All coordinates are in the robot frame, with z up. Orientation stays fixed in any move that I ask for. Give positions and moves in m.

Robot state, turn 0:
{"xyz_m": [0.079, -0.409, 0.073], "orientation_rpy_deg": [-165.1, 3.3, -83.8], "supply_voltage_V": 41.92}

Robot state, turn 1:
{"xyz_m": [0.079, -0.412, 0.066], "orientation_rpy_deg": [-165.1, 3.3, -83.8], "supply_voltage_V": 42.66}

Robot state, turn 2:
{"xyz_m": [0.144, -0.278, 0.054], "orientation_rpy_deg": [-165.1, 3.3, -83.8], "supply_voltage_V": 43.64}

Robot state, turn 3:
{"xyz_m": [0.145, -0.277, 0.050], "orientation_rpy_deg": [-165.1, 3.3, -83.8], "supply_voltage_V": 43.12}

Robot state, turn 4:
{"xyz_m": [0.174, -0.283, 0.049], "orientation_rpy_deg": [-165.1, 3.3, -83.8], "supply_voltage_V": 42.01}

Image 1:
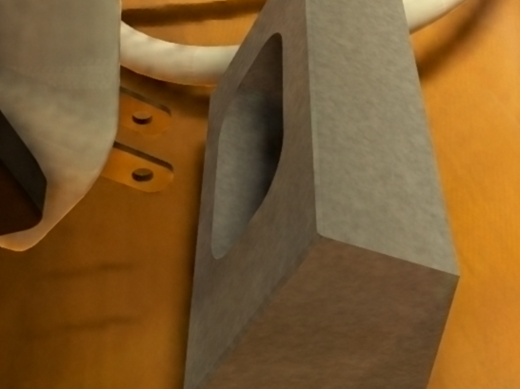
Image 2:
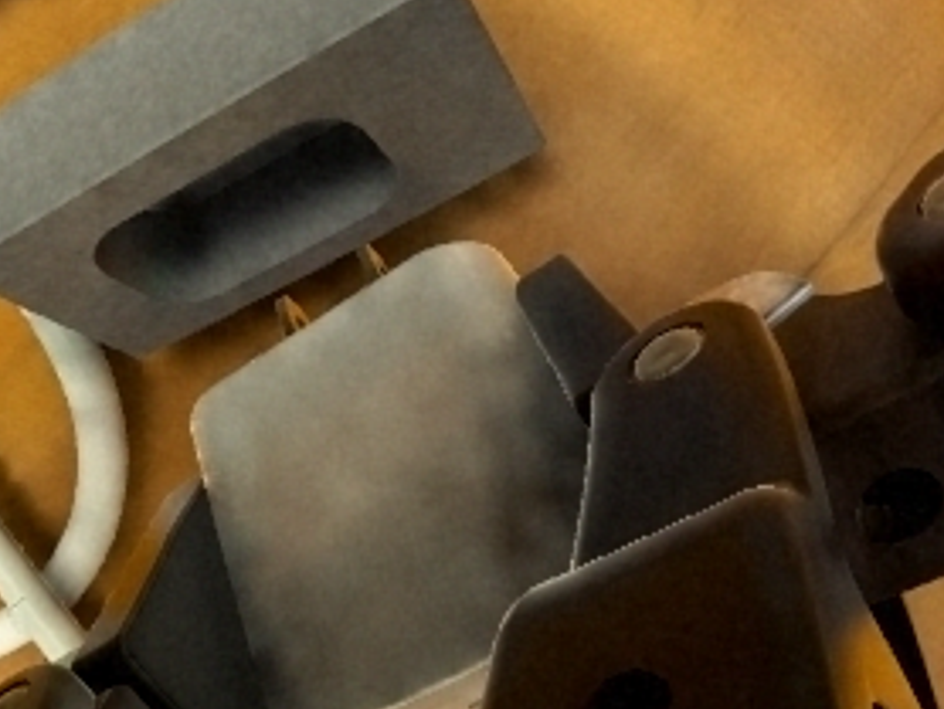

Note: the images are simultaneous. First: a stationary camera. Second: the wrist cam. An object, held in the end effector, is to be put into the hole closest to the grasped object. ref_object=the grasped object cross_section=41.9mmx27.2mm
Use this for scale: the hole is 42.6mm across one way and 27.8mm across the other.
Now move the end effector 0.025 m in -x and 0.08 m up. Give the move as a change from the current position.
[-0.025, 0.000, 0.080]

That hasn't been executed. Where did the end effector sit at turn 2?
[0.144, -0.278, 0.054]
